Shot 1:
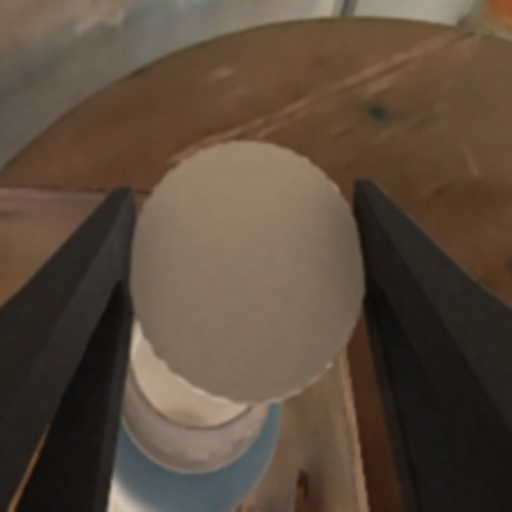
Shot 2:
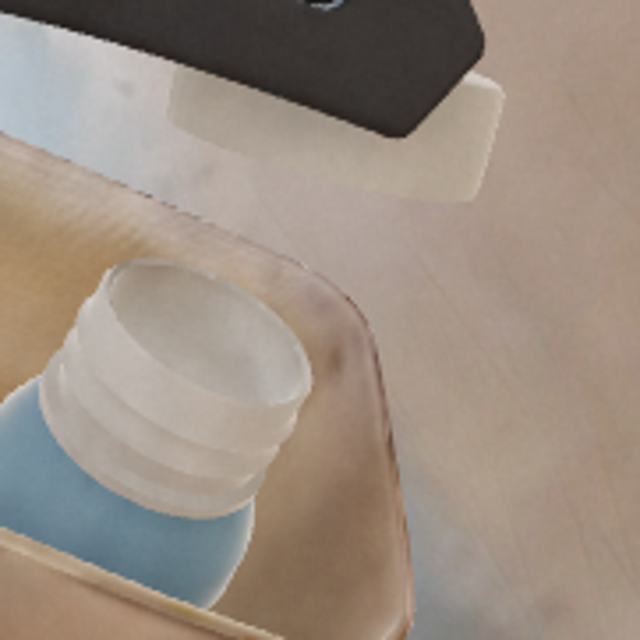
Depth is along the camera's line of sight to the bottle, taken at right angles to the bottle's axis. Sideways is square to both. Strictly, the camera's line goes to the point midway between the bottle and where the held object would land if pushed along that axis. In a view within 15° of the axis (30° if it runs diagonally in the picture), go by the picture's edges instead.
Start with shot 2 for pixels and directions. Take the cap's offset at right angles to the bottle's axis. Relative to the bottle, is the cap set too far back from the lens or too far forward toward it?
Too far forward toward the lens, 5.7 mm.

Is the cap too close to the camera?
Yes.

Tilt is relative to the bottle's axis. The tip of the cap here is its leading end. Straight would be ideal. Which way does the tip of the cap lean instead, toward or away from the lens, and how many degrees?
Toward the lens, 6°

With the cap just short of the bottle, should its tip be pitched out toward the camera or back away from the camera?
Back away from the camera

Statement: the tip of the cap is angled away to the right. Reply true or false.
true

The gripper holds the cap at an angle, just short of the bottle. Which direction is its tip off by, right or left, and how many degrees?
Right, 15 degrees

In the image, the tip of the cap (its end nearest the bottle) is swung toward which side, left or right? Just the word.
right
